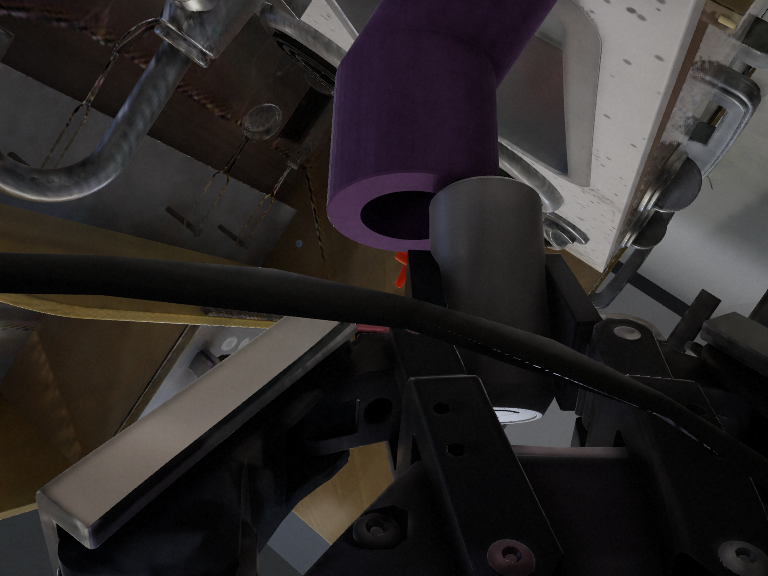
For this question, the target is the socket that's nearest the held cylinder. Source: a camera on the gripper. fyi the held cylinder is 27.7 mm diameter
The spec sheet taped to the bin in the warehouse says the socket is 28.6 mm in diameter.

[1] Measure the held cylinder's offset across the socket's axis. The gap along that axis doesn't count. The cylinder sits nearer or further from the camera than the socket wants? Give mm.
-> Nearer, 11.4 mm.
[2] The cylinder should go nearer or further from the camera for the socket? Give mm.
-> Further, 11.4 mm.
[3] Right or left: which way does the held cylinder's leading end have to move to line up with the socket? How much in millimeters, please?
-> 18.6 mm left
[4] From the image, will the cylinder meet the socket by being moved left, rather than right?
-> Yes
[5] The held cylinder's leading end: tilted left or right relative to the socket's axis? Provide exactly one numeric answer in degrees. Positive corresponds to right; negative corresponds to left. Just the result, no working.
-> 0
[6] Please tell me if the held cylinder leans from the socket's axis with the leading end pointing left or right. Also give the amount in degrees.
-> 0°
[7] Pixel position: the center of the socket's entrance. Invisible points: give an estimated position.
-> (413, 217)
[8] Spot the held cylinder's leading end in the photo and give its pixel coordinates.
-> (484, 199)
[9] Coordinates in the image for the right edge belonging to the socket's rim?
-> (466, 216)
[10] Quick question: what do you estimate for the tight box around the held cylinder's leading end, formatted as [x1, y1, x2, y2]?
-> [430, 171, 539, 223]
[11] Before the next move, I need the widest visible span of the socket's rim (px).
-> 106
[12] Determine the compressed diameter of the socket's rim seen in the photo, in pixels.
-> 49
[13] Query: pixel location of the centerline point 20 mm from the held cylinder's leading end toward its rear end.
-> (487, 273)
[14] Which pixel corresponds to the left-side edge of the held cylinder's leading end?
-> (430, 200)
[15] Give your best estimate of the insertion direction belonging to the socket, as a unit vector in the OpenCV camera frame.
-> [0.03, -0.93, 0.36]
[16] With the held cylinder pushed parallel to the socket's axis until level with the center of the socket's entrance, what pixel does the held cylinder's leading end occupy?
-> (484, 194)
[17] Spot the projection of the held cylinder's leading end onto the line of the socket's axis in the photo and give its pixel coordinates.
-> (413, 221)
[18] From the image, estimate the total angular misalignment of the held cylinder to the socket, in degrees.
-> 1
